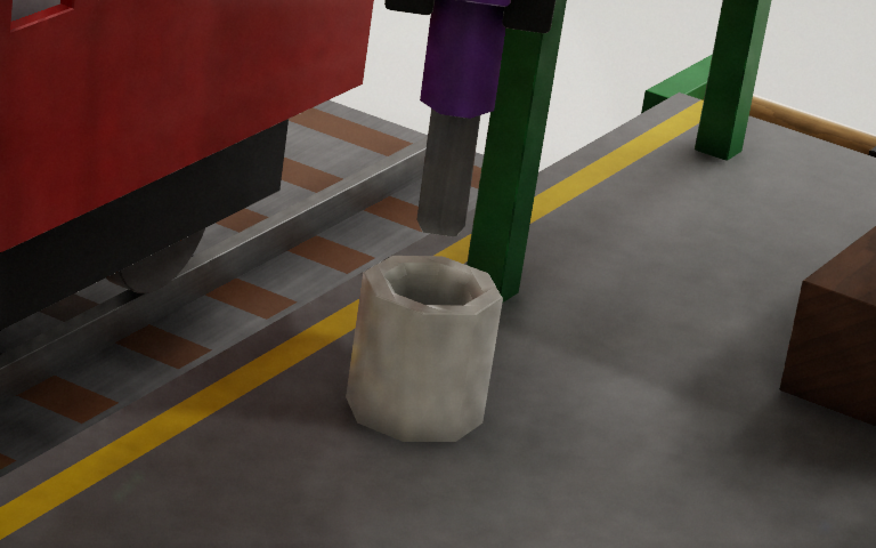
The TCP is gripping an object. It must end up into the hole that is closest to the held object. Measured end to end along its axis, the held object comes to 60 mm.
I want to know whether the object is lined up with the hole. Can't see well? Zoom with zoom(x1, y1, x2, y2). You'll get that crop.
zoom(270, 60, 620, 410)
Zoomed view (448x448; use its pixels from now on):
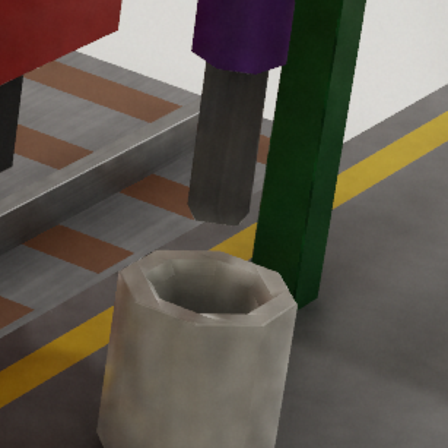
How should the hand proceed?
Tilt the object's rear end 7° to the far side, pivoting on its bottom. Then guide it straight in.
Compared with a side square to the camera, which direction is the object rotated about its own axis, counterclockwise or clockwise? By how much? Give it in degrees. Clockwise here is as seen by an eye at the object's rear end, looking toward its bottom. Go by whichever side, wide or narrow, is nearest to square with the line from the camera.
0°
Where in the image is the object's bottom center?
[217, 213]
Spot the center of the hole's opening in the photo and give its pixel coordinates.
[208, 286]
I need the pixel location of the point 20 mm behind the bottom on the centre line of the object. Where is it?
[236, 78]
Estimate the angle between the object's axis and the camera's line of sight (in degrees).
59
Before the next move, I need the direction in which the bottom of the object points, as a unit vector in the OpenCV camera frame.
[-0.11, 0.84, 0.53]
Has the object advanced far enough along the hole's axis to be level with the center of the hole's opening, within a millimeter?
No
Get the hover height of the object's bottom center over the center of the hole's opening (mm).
11
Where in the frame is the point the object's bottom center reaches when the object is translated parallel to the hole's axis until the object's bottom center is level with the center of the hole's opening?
[206, 288]
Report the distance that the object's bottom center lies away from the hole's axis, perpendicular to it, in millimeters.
1
